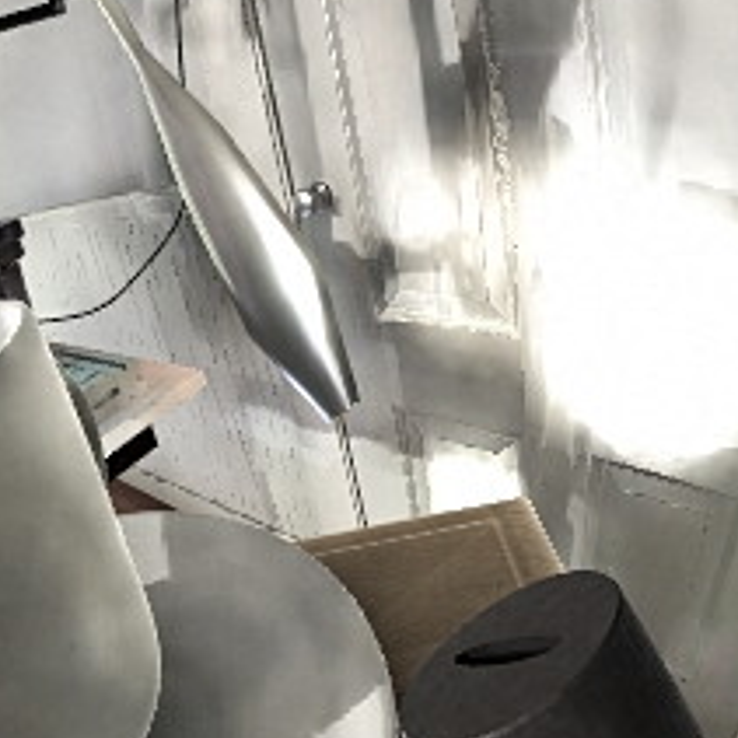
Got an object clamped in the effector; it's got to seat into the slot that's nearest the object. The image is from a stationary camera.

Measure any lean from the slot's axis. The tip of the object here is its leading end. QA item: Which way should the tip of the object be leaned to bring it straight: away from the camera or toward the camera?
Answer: The tip should be leaned 4° away from the camera.
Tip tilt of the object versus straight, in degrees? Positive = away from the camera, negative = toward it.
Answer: -4°
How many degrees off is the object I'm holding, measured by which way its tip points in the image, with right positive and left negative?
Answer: -7°
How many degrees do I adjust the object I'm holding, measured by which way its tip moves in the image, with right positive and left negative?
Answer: 7°
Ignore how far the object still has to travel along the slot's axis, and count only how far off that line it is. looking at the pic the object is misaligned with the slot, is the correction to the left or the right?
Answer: to the left
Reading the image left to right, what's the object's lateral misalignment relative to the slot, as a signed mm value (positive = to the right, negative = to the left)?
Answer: +1.3 mm
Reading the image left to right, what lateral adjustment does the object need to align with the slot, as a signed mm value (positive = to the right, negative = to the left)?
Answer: -1.3 mm
